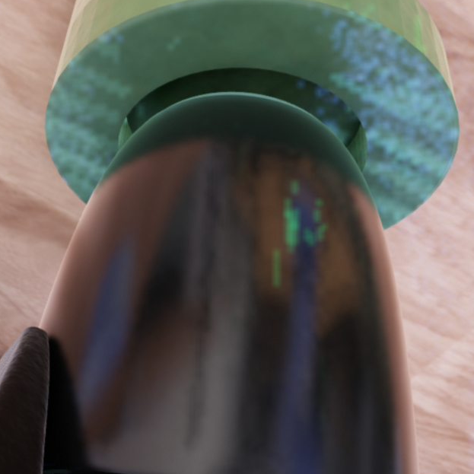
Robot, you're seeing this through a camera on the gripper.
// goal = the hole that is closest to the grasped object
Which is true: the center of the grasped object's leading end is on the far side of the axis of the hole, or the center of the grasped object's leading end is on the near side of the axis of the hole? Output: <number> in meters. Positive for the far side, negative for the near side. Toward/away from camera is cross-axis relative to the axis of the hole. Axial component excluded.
-0.0058

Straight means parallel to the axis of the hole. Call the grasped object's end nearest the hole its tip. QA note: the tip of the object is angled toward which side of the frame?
Right

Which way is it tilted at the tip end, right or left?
right

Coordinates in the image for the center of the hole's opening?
(237, 156)

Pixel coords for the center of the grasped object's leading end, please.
(236, 161)

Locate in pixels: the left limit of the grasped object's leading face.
(136, 154)

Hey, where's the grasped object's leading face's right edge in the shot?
(344, 170)

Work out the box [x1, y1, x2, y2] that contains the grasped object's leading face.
[137, 88, 345, 220]

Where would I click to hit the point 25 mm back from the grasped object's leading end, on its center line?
(228, 234)

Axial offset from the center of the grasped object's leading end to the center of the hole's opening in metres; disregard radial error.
0.0068 m

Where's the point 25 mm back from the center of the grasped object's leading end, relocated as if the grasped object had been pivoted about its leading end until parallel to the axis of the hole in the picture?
(233, 234)

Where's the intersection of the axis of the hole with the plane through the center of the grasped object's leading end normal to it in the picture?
(237, 174)

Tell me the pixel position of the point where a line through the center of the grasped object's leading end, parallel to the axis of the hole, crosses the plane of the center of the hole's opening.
(237, 143)
